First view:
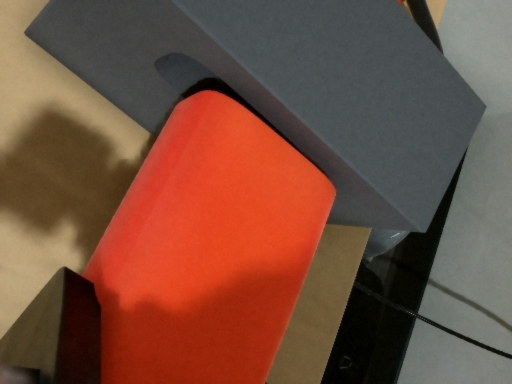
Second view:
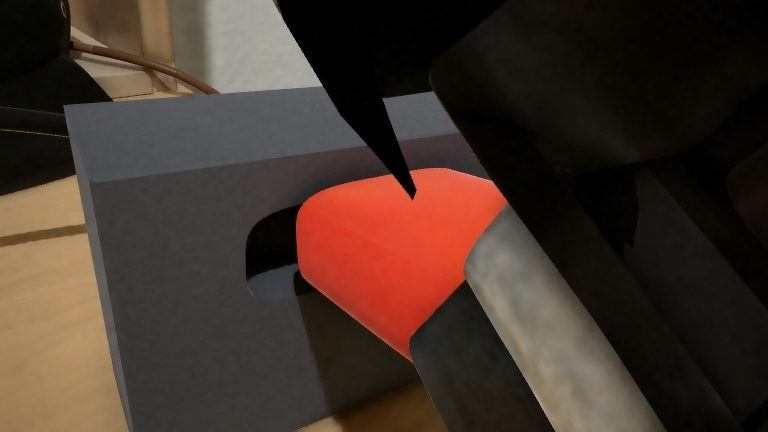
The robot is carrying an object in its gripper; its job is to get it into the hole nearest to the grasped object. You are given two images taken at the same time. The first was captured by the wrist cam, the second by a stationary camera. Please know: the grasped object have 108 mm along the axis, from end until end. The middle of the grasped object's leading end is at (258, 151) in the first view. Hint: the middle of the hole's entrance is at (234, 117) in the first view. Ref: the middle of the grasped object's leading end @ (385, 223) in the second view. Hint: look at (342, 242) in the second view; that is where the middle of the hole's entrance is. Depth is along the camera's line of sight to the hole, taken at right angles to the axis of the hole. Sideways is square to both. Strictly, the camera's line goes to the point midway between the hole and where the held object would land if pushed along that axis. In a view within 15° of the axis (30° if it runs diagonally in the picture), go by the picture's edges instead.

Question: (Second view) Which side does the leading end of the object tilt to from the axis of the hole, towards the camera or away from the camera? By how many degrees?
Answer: 9 degrees away

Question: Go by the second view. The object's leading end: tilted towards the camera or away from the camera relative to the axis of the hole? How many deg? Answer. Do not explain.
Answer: 9 degrees away

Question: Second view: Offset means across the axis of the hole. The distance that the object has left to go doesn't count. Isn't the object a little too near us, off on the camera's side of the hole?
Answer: No

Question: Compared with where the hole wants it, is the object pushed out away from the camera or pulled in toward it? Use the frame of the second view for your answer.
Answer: Pushed out

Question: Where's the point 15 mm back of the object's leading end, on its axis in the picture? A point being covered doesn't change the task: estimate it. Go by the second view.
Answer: (429, 243)

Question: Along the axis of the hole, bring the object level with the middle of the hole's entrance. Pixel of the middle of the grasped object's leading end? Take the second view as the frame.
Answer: (374, 213)

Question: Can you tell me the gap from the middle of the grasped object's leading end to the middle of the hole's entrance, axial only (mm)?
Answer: 4.6

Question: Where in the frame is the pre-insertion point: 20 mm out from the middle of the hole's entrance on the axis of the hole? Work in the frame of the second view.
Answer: (393, 294)

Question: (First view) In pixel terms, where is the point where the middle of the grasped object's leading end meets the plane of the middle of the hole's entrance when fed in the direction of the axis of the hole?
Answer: (268, 134)

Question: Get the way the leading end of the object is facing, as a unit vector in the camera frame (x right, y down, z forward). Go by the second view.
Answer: [-0.54, -0.24, 0.80]

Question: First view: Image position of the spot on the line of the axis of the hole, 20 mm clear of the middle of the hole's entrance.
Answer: (188, 189)

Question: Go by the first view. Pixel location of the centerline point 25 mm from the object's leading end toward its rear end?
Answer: (214, 246)

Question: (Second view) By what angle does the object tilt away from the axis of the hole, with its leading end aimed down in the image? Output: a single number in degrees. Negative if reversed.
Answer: 9
